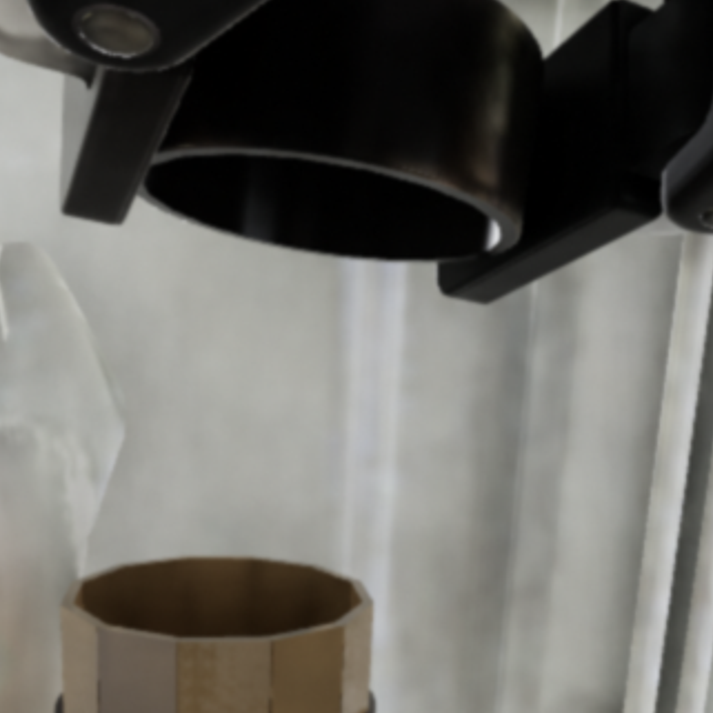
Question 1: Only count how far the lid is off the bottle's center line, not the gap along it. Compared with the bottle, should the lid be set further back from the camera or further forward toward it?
Further back
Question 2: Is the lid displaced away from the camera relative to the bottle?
No
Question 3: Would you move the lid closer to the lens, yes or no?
No
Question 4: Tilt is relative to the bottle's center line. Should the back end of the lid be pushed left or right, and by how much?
Left, 5°
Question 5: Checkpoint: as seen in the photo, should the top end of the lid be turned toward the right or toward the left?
left
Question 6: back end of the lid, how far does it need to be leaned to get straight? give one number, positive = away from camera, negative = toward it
-8°
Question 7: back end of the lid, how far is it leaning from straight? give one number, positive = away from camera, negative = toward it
+8°
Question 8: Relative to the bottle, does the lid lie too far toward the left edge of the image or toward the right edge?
It lies too far toward the right edge.
